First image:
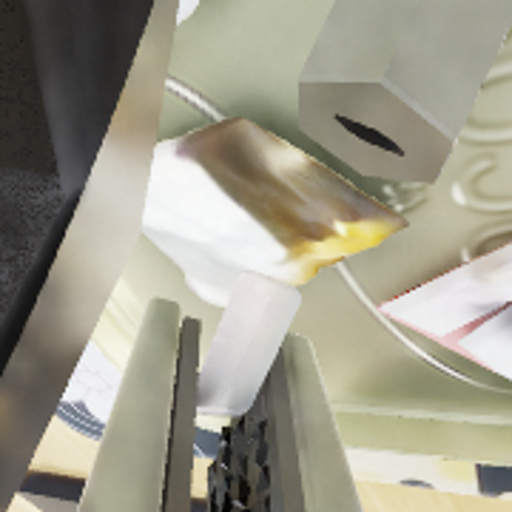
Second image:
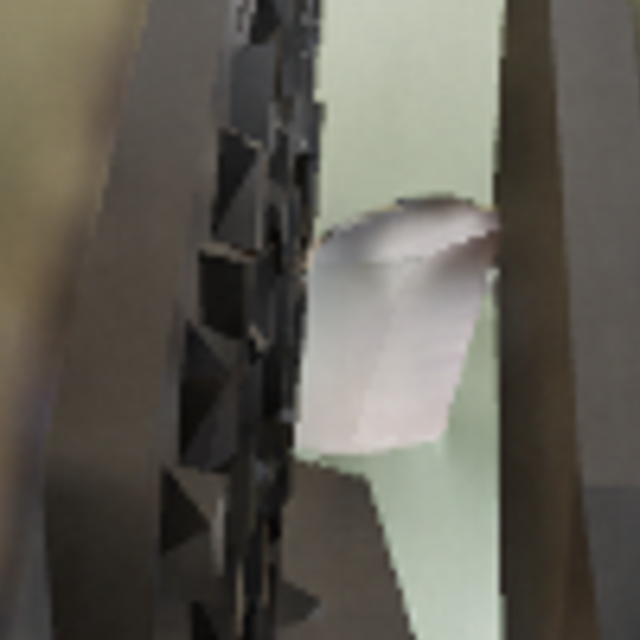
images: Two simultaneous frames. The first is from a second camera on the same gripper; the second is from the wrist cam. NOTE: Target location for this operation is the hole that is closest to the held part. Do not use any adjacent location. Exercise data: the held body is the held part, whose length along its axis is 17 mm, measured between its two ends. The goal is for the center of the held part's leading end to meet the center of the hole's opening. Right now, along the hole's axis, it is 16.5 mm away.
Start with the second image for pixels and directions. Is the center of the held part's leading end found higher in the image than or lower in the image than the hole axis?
higher
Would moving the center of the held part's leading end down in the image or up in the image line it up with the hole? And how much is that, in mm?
3.5 mm down
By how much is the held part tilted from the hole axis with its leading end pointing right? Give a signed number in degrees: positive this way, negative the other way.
+3
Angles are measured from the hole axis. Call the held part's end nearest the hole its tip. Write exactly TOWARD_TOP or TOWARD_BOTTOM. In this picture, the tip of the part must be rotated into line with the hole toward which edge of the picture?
TOWARD_TOP
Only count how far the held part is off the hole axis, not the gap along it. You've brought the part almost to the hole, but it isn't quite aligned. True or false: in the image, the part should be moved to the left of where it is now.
True
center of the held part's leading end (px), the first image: (274, 277)
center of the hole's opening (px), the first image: (369, 135)
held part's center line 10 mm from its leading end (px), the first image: (236, 363)
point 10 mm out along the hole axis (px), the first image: (327, 223)
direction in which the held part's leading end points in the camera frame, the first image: [0.41, -0.89, -0.20]
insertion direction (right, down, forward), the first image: [0.43, -0.90, 0.04]
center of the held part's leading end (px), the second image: (350, 442)
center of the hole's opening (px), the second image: (237, 605)
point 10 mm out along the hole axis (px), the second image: (274, 557)
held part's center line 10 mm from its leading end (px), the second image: (388, 312)
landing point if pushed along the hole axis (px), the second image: (281, 536)
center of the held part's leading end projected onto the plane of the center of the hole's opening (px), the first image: (341, 138)
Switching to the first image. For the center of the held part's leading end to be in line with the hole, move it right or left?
right
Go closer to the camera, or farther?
Closer.
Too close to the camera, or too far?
Too far.
